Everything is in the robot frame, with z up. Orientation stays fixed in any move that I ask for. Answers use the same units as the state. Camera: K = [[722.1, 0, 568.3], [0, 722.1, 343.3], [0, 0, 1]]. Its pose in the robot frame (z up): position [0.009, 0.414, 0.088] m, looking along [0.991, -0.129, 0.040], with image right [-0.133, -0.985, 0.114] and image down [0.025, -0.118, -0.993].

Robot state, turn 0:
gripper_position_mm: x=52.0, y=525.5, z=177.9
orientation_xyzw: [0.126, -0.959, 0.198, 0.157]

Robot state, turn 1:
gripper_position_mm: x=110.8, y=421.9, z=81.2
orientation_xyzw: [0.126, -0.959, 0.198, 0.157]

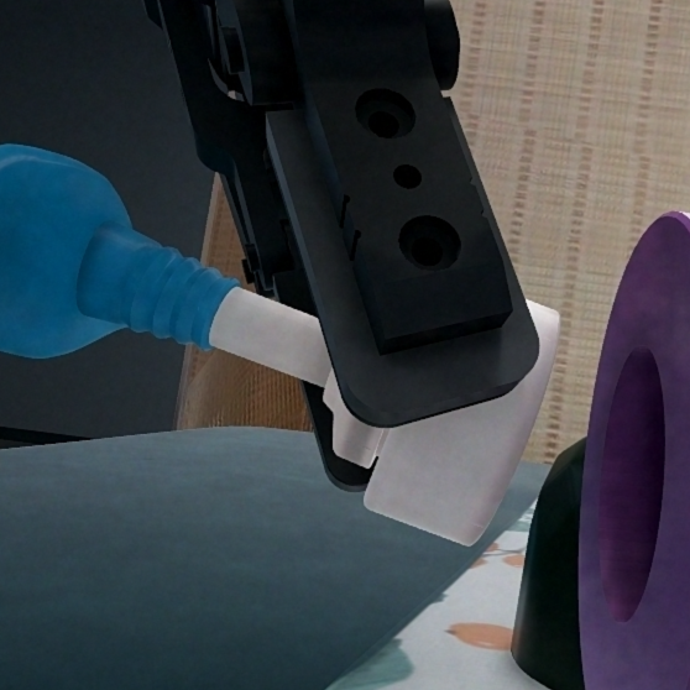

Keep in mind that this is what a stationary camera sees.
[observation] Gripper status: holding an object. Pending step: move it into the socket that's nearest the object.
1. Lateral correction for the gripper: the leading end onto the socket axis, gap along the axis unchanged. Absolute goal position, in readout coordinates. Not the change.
x=105.6, y=421.9, z=76.0
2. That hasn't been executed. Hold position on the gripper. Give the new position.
x=110.8, y=421.9, z=81.2
